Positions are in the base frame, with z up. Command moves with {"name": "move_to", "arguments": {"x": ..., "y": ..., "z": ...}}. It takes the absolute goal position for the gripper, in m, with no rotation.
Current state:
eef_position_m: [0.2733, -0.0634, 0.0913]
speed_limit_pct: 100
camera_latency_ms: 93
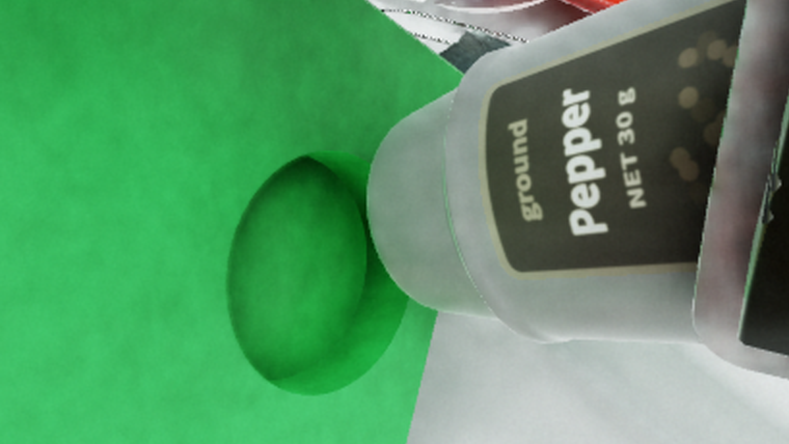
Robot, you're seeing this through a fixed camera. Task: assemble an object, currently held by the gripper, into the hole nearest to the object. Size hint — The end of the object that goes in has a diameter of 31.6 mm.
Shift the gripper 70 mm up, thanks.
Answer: {"name": "move_to", "arguments": {"x": 0.2733, "y": -0.0634, "z": 0.1613}}
